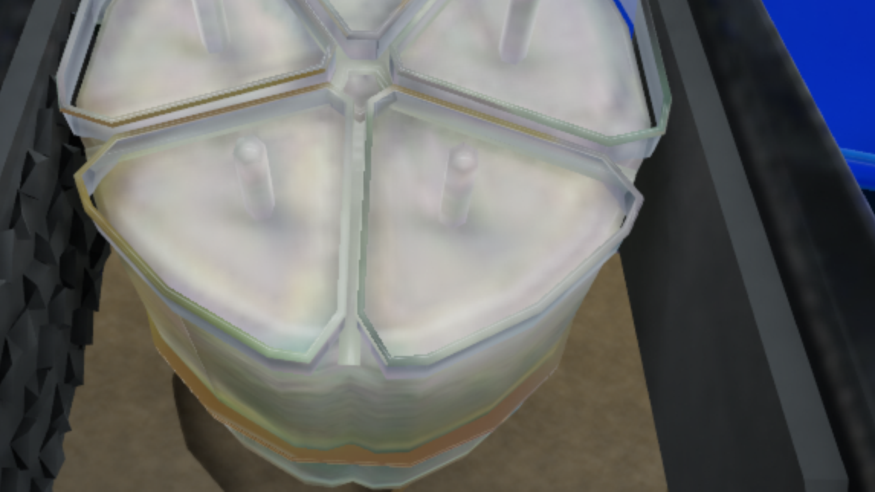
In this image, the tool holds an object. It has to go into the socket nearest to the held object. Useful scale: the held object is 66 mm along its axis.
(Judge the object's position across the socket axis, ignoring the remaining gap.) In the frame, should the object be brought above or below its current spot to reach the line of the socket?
Above
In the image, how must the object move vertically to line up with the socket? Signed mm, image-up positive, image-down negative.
+3.3 mm
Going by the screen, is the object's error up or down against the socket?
The error is down on the screen.
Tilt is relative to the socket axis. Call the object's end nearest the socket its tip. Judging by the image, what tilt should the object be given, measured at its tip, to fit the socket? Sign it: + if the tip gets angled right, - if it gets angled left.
-14°
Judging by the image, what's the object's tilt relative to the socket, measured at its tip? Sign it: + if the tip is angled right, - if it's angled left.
14°
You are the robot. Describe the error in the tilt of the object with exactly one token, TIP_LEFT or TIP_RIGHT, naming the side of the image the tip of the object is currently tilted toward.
TIP_RIGHT
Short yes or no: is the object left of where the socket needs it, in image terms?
Yes
